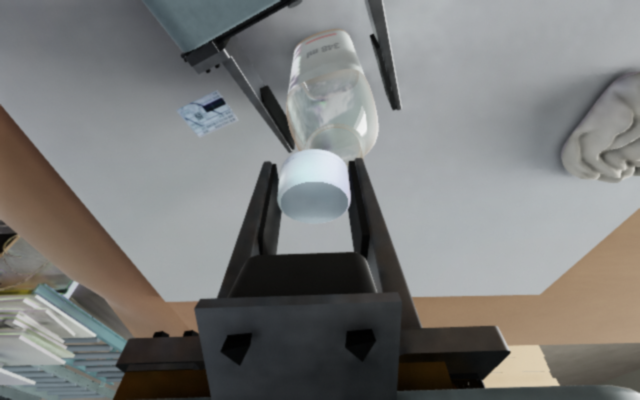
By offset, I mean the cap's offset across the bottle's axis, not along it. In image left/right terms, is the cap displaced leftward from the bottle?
Yes
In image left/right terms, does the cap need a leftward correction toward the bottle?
No
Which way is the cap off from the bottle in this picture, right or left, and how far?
Left, 13.2 mm
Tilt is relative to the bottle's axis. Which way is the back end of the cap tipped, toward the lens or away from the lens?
Away from the lens
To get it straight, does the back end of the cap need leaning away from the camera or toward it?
Toward the camera
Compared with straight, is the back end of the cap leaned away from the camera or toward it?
Away from the camera
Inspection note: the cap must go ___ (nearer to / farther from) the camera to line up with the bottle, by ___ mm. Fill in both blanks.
Farther from, 5.9 mm
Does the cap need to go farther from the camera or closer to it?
Farther from the camera, by 5.9 mm.
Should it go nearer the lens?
No
